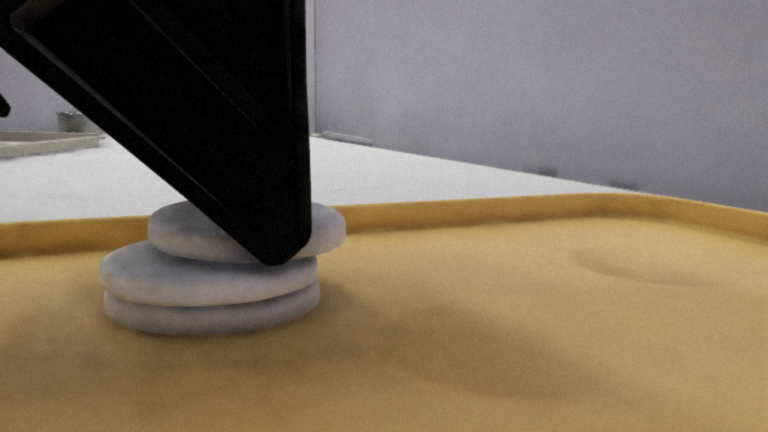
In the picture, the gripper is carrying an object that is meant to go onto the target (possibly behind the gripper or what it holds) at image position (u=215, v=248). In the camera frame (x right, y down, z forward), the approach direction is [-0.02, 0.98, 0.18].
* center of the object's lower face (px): (249, 237)
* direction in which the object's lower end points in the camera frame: [-0.05, 0.98, 0.19]
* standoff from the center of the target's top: 1 mm
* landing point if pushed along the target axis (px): (250, 242)

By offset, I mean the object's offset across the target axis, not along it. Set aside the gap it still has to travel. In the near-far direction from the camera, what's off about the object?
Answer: It's too far from the camera.

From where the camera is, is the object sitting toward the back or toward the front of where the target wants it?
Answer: back

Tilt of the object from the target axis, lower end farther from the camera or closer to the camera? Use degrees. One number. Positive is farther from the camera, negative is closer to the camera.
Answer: 1

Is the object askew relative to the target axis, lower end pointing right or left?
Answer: left

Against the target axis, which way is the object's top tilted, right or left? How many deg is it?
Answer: 2 deg right
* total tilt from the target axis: 2 deg
